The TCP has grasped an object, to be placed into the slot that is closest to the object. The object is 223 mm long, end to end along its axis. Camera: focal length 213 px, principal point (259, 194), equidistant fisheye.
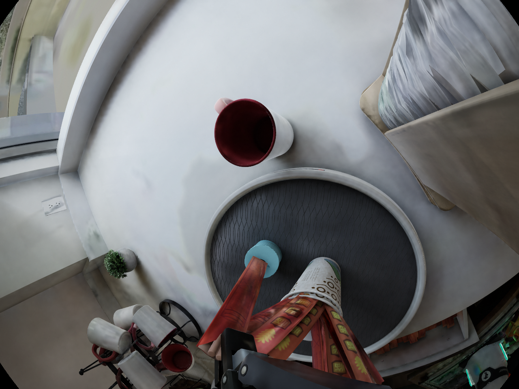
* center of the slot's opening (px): (261, 262)
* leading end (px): (260, 259)
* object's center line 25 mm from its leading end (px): (258, 264)
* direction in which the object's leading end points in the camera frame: [0.12, 0.03, 0.99]
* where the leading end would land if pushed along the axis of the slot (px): (260, 259)
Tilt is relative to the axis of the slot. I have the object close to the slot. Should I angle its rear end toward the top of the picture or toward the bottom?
Top
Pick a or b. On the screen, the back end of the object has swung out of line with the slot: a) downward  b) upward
a
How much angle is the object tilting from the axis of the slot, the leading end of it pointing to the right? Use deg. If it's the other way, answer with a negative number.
-1
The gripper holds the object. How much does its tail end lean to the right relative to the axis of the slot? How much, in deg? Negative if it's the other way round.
1
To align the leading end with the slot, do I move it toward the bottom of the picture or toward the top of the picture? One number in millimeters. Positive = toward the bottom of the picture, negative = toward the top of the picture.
4.5
